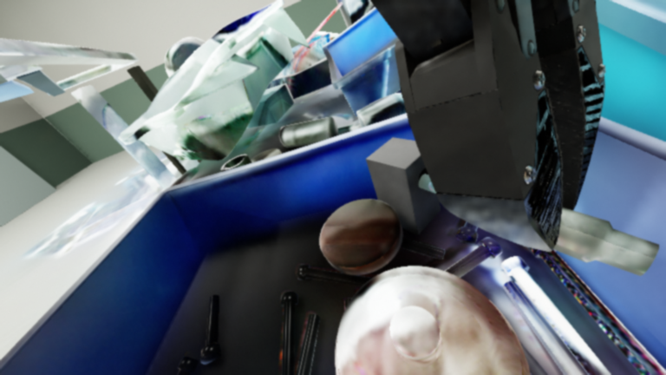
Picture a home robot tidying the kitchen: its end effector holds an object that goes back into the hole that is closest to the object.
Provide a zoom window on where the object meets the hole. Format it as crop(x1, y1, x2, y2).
crop(360, 130, 460, 230)
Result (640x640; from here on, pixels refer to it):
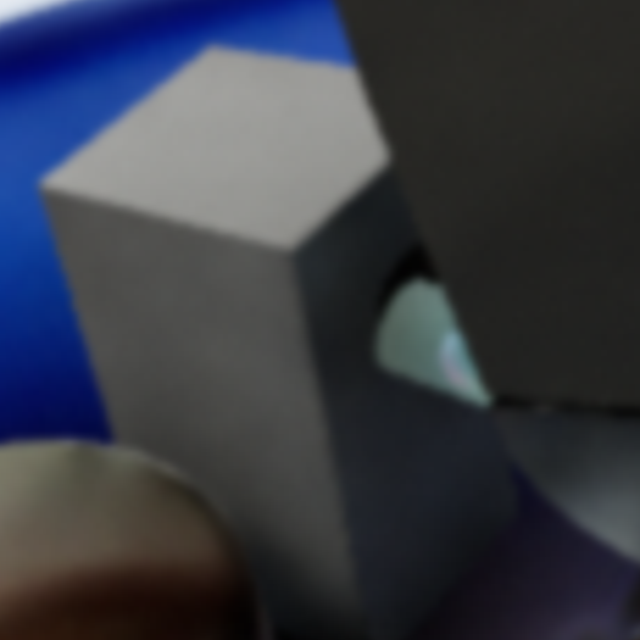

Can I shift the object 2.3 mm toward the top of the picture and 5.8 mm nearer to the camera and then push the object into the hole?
No. That move goes the wrong way. Swing the object's rear end 3° toward the top of the picture and 3° nearer to the camera, pivoting on its leading end. Move the object 2.3 mm toward the top of the picture and 5.8 mm further from the camera. Then push it straight in.
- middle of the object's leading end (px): [403, 325]
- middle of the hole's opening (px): [416, 303]
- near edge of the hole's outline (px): [381, 293]
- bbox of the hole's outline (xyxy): [375, 238, 455, 366]
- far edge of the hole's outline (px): [449, 312]
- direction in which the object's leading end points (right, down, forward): [-0.63, -0.33, 0.70]
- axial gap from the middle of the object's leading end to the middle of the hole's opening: 2.7 mm
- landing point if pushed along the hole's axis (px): [379, 318]
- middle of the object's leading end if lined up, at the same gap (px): [441, 309]
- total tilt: 5°
